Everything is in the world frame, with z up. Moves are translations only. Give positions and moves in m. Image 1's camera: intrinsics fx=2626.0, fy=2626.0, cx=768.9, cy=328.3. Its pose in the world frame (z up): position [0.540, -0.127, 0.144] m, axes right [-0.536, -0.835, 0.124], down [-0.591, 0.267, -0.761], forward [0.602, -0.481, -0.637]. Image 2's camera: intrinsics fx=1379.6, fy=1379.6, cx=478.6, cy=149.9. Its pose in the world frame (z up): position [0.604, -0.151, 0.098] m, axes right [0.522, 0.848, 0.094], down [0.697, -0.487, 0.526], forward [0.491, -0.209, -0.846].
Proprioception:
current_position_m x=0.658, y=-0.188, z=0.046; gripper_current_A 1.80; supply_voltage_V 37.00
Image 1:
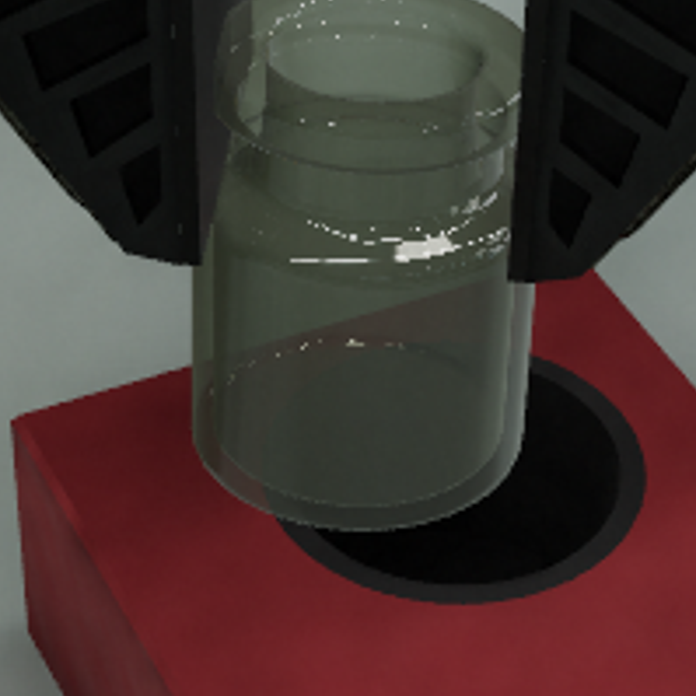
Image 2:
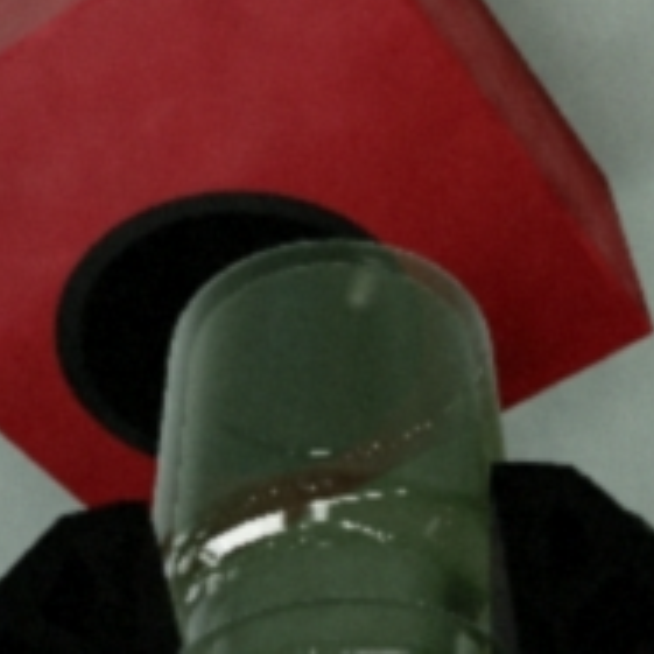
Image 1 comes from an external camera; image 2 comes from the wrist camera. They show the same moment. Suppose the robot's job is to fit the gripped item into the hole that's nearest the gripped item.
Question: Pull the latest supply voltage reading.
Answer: 37.00 V
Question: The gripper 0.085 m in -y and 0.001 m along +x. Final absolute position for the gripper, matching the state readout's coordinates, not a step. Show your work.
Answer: Now at x=0.658, y=-0.188, z=0.046
Move by x=0.001, y=-0.085, z=0.000
x: 0.658 + 0.001 = 0.659
y: -0.188 - 0.085 = -0.273
z: 0.046 + 0.000 = 0.046
So: x=0.659, y=-0.273, z=0.046
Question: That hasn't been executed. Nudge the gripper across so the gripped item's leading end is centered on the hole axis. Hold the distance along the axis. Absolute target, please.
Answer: x=0.656, y=-0.195, z=0.046
